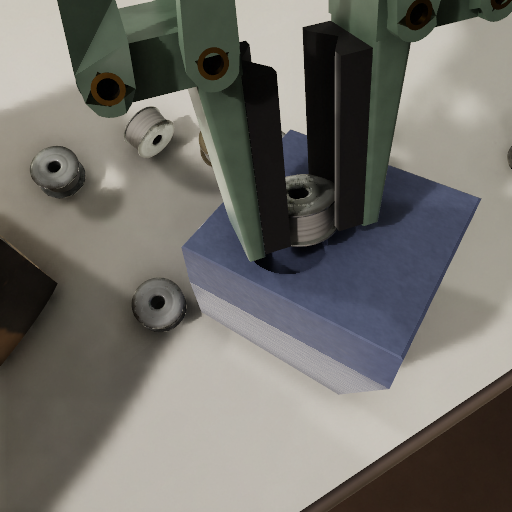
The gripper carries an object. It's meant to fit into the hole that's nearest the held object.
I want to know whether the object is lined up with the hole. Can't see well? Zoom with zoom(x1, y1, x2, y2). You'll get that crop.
zoom(200, 160, 390, 350)
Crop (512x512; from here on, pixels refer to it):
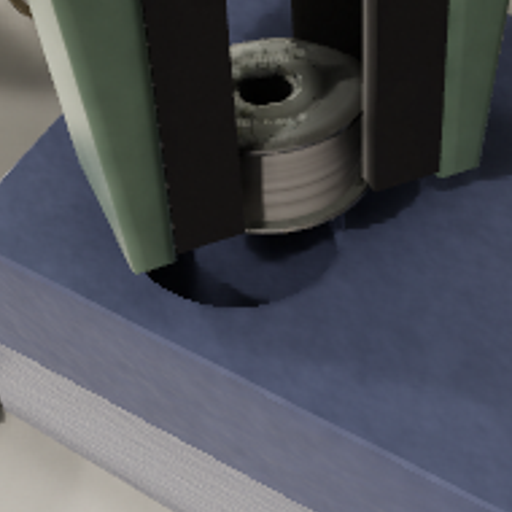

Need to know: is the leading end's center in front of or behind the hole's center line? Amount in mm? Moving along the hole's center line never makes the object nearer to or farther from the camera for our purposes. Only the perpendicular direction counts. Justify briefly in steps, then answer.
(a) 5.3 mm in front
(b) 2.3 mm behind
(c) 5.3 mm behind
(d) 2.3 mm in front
Leading end at (275, 177), hole at (233, 217)
Gap along the axis ≈ 4.5 mm
Pushed straight in, it lands at (273, 203)
Its miss has a component of 15.6 px away from the viewer
Scale that way ≈ 6.75 px/mm
Offset = 15.6 / 6.75 = 2.3 mm
Answer: b

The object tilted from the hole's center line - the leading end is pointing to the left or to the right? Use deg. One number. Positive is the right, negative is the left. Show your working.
Leading end at (275, 177)
10 mm back along its center line: (267, 101)
If it were straight, that would be at (279, 113)
The difference has a component of 12.6 px to the left
At about 9.51 px/mm, that's 12.6 / 9.51 = 1.3 mm
Its back end leans asin(1.3 / 10) = 7° that way, so its leading end points to the right
Answer: 7

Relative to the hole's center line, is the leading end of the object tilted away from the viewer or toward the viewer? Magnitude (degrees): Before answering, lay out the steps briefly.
If it were straight, the object would be seen about 42° from end-on
It's seen about 54° from end-on
Its back end leans 54 - 42 = 12° away from the viewer, so its leading end points toward the viewer
Answer: Toward, 12°
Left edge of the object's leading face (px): (177, 183)
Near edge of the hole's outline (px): (227, 307)
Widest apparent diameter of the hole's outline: 222 px
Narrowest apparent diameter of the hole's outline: 170 px
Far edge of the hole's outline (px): (238, 136)
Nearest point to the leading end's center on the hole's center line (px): (233, 191)
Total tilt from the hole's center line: 14°
